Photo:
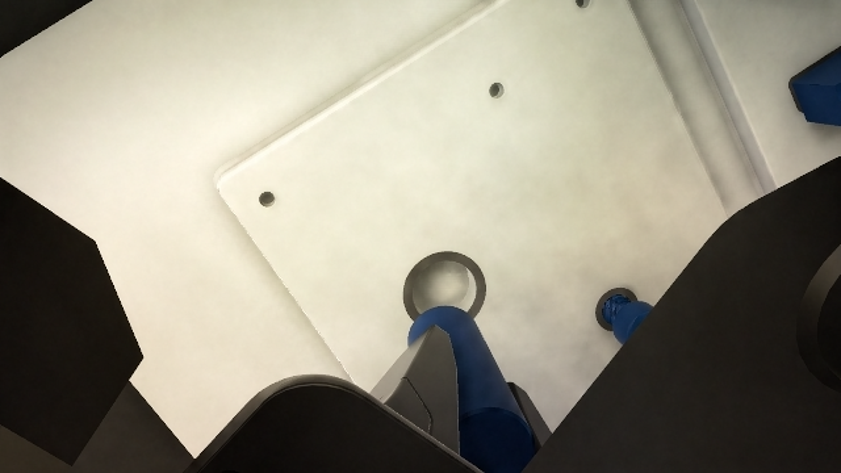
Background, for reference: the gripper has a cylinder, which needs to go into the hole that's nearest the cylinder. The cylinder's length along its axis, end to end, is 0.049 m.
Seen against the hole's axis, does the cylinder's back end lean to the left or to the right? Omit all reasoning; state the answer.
left
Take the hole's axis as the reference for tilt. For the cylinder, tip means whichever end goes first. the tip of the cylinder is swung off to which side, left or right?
right
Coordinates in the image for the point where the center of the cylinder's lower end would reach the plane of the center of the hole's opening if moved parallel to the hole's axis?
(421, 302)
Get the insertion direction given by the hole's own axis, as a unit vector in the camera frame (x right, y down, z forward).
[-0.19, -0.24, 0.95]
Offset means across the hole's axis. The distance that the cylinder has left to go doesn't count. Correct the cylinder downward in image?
No
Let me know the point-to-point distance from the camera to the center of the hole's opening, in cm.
19.4 cm
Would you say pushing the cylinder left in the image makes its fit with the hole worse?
Yes
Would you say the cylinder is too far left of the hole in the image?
Yes
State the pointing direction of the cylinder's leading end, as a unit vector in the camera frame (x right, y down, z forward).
[-0.11, -0.25, 0.96]
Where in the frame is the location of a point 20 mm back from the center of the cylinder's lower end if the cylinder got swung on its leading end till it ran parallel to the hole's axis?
(465, 376)
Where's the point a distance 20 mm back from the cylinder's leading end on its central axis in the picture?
(457, 377)
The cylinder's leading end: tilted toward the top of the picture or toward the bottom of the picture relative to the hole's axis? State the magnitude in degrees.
0 deg
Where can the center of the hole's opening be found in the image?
(444, 292)
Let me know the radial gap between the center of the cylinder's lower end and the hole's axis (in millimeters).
6.5 mm
